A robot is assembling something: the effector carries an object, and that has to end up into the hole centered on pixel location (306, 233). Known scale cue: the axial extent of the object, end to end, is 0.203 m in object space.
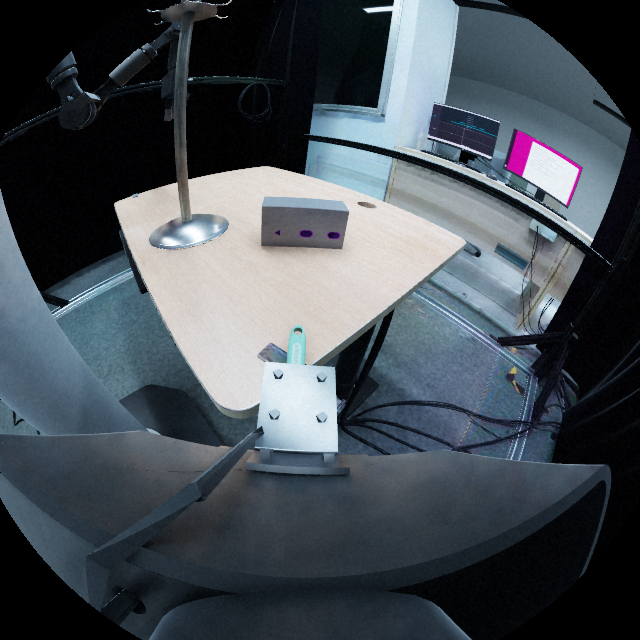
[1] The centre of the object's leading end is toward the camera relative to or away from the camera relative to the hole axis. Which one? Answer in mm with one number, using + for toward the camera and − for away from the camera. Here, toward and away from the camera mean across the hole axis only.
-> -2
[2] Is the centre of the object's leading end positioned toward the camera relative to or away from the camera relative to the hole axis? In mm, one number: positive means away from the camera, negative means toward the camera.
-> 2
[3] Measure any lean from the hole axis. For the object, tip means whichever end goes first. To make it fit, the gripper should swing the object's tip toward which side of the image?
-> Left
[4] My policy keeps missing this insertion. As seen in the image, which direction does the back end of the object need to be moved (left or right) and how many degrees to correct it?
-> Right, 7 degrees
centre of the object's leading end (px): [298, 325]
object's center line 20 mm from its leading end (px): [297, 344]
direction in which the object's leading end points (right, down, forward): [0.01, -0.79, 0.61]
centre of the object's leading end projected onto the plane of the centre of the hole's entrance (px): [292, 236]
